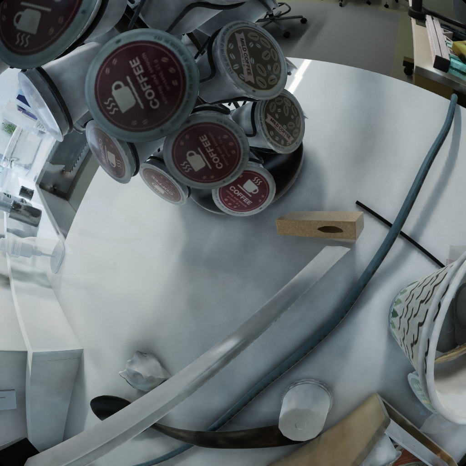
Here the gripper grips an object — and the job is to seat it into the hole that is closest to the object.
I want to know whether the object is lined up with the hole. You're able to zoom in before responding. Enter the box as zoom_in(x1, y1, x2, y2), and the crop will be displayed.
zoom_in(290, 210, 390, 310)
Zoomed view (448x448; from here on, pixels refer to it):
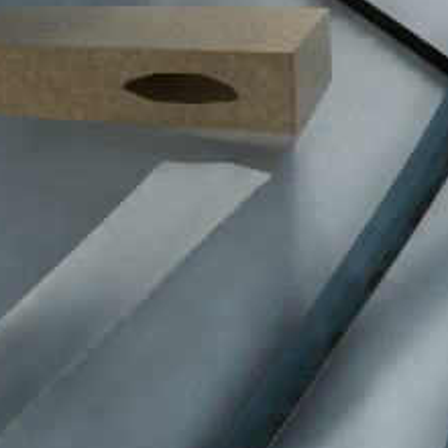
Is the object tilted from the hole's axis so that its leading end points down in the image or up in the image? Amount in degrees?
3° down
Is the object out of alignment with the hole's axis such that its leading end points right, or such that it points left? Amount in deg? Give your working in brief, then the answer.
Leading end at (216, 165)
50 mm back along its center line: (82, 334)
If it were straight, that would be at (54, 345)
The difference has a component of 24.5 px right
At about 9.59 px/mm, that's 24.5 / 9.59 = 2.6 mm
Its back end leans asin(2.6 / 50) = 3° that way, so its leading end points left
=> 3° left
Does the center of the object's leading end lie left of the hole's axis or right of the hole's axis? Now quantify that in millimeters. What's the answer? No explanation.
8.3 mm right
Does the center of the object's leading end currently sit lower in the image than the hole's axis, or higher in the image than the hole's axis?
lower
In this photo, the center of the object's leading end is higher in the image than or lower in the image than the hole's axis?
lower
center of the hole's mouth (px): (179, 87)
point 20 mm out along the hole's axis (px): (124, 136)
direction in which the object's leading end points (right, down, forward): [0.64, -0.27, 0.72]
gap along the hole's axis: 2.3 mm
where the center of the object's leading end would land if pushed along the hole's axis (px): (221, 159)
